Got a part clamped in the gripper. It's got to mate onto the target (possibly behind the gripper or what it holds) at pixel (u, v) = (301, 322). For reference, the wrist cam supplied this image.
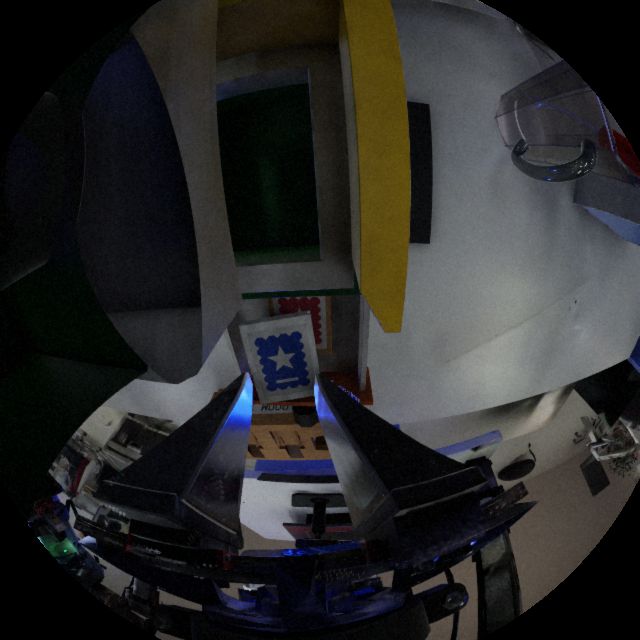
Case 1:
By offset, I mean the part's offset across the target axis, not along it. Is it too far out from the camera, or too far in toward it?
Too far out from the camera, 10.4 mm.
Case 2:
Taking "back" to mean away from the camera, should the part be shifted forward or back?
forward
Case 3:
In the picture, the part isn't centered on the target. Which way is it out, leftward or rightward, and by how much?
Leftward, 4.2 mm
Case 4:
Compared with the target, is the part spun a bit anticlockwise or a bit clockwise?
anticlockwise
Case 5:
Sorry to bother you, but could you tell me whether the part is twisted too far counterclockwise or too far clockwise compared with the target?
Counterclockwise
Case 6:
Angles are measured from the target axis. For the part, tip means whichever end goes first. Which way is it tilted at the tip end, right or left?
left
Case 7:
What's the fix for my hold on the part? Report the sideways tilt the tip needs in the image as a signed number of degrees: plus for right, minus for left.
7°
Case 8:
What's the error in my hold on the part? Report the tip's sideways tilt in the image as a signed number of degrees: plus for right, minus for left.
-7°
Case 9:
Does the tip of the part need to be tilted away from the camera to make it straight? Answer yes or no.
no
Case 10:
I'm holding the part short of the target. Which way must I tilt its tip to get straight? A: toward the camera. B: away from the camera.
A
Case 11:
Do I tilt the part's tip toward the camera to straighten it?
Yes.
